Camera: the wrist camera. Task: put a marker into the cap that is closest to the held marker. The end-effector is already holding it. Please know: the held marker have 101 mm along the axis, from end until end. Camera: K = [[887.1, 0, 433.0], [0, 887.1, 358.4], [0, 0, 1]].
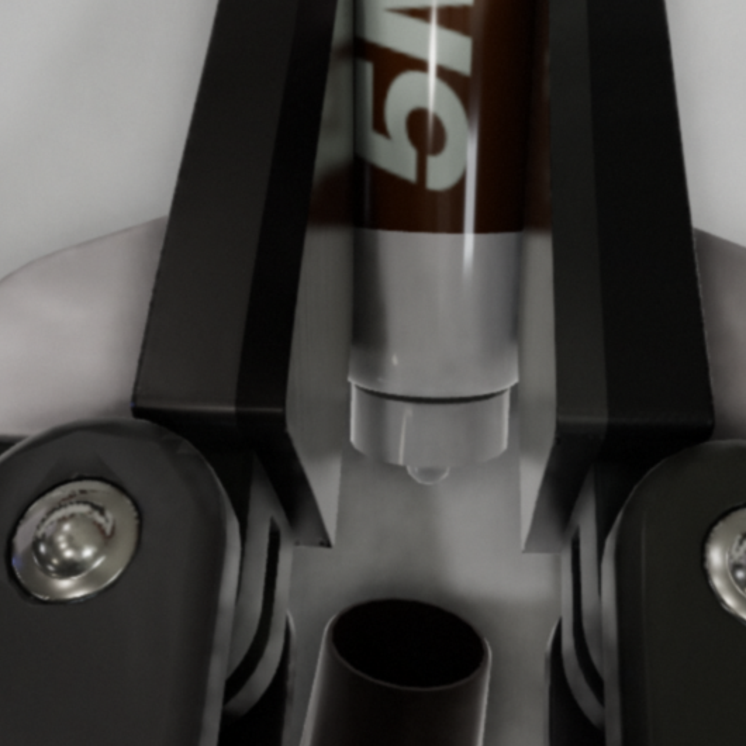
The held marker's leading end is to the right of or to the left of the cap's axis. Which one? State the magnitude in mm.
left, 0.4 mm
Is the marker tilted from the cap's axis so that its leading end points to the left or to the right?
right
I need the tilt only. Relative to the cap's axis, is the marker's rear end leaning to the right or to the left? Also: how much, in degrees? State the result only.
left, 6.6°
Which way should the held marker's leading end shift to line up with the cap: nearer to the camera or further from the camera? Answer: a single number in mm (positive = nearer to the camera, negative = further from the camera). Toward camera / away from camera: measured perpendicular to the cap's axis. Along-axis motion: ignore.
-2.1
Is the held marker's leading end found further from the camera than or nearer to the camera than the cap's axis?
nearer
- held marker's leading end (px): [428, 482]
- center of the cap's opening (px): [408, 640]
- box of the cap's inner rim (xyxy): [332, 599, 483, 687]
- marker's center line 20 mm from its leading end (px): [434, 253]
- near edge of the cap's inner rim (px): [401, 686]
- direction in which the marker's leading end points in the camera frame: [-0.03, 0.97, 0.24]
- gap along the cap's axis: 16.9 mm
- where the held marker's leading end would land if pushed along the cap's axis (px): [402, 652]
